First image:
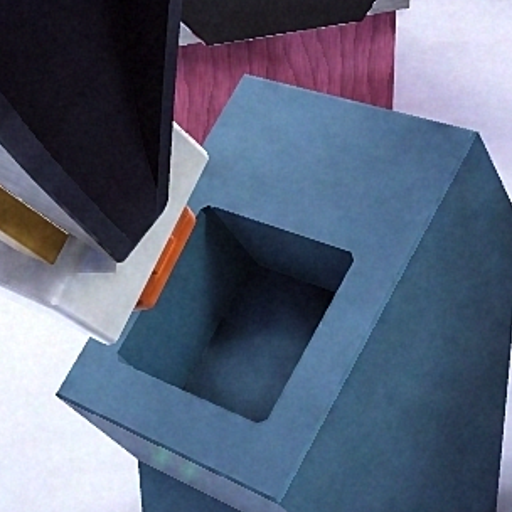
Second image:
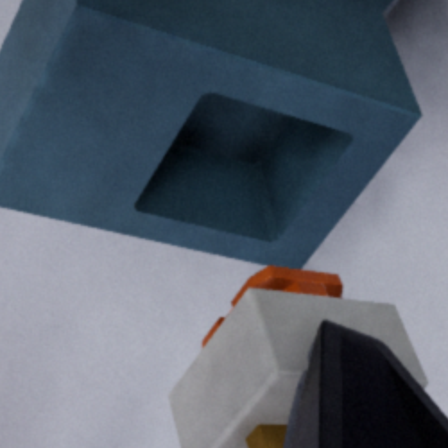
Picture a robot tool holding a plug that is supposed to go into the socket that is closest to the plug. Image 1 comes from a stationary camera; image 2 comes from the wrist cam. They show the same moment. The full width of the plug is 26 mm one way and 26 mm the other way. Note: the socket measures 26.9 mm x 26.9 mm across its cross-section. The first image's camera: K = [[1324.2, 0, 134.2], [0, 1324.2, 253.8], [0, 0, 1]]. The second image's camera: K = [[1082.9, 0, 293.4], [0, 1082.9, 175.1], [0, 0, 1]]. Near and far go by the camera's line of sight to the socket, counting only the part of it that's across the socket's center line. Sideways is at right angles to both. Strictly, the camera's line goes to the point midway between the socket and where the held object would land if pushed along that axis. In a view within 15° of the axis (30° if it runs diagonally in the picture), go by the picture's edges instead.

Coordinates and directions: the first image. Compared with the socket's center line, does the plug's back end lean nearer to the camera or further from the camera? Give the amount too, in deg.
3° nearer
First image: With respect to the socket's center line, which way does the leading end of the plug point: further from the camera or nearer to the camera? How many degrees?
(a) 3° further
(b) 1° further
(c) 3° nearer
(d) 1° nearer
a
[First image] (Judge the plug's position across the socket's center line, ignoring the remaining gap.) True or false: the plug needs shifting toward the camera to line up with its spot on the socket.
True
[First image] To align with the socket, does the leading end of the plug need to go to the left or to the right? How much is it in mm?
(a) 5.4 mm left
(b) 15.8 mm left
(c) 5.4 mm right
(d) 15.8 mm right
c
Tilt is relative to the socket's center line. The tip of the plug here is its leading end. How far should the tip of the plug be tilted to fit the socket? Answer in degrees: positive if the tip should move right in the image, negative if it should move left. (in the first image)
-6°
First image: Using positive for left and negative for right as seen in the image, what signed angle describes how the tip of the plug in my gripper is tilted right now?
-6°
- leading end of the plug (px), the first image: (113,240)
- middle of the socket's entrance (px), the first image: (231,308)
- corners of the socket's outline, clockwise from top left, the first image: (203,203), (357,254), (263,426), (113,359)
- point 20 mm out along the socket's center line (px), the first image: (170,240)
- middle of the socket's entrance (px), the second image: (243,172)
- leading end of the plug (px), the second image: (268,312)
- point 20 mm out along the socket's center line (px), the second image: (263,269)
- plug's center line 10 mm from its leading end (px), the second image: (287,367)
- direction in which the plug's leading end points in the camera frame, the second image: [-0.28, -0.72, 0.63]
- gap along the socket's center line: 22.9 mm
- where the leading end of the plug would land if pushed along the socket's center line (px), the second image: (245,201)
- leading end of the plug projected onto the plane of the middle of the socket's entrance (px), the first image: (187,316)
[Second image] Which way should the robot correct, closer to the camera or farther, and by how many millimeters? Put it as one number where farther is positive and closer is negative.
-6.8 mm
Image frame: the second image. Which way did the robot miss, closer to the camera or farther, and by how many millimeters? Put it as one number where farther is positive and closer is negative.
+6.8 mm
